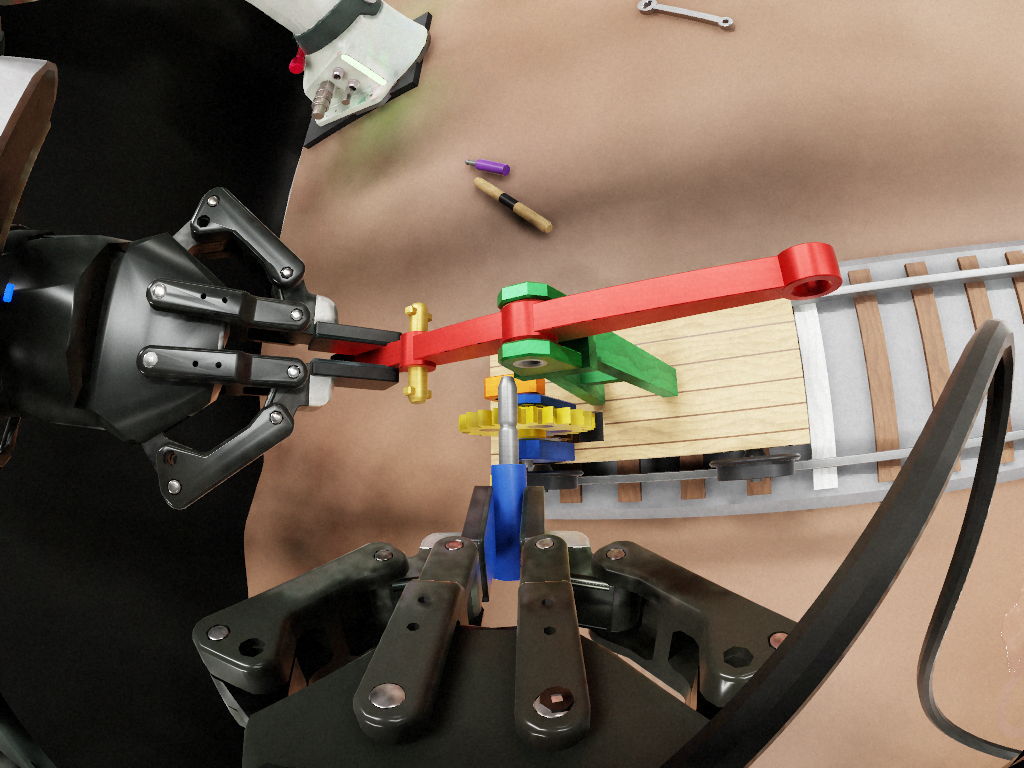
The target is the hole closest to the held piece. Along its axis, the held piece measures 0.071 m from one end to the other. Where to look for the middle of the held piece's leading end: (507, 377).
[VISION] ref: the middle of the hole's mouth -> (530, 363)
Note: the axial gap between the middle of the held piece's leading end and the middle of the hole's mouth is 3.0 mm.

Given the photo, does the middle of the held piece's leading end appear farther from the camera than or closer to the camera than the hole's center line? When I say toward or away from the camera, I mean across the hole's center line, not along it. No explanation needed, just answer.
Farther
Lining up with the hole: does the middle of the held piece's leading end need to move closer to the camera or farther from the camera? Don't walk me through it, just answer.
Closer
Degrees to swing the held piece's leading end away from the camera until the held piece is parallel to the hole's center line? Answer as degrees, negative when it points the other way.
-1
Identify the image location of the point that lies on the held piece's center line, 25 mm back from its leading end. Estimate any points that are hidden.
(508, 446)
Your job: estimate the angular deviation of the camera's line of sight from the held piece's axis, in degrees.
77
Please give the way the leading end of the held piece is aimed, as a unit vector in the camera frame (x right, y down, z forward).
[-0.02, -0.98, 0.21]
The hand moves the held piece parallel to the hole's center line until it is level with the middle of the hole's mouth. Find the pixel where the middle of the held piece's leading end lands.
(507, 369)
